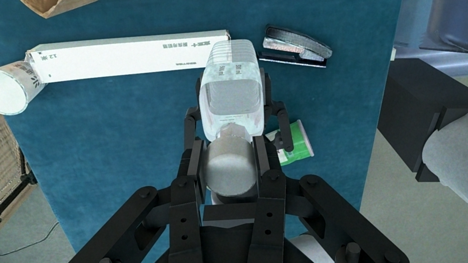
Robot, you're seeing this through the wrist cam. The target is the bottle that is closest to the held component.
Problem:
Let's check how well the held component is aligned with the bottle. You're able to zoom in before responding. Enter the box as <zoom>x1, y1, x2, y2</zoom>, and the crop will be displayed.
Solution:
<zoom>160, 90, 280, 210</zoom>
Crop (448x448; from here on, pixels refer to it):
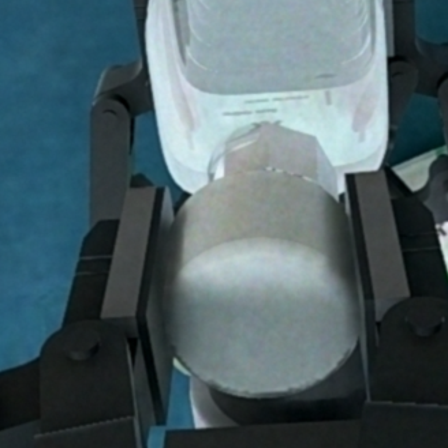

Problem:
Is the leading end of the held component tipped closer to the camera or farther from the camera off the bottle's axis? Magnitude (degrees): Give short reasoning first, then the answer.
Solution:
If it were straight, the held component would be seen about 36° from end-on
It's seen about 36° from end-on
Its tail end leans 36 - 36 = 0°
Answer: 0 deg

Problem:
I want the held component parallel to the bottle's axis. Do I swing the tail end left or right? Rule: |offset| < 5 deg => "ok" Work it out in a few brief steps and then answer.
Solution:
Leading end at [261, 248]
20 mm back along its center line: [261, 323]
If it were straight, that would be at [259, 323]
The difference has a component of 2.0 px right
At about 6.38 px/mm, that's 2.0 / 6.38 = 0.3 mm
Its tail end leans asin(0.3 / 20) = 1° that way, so its leading end points left
Answer: ok

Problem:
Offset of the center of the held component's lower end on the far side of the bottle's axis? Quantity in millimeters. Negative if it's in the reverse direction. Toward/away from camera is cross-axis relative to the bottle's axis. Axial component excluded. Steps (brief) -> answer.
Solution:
Leading end at [261, 248], bottle at [274, 223]
Gap along the axis ≈ 28.7 mm
Pushed straight on, it lands at [264, 162]
Its miss has a component of 61.0 px closer to the camera
Scale that way ≈ 4.24 px/mm
Offset = 61.0 / 4.24 = 14.4 mm
Answer: -14.4
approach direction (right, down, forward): [0.01, -0.51, 0.86]
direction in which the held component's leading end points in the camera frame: [-0.01, -0.52, 0.86]
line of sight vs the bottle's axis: 34 deg
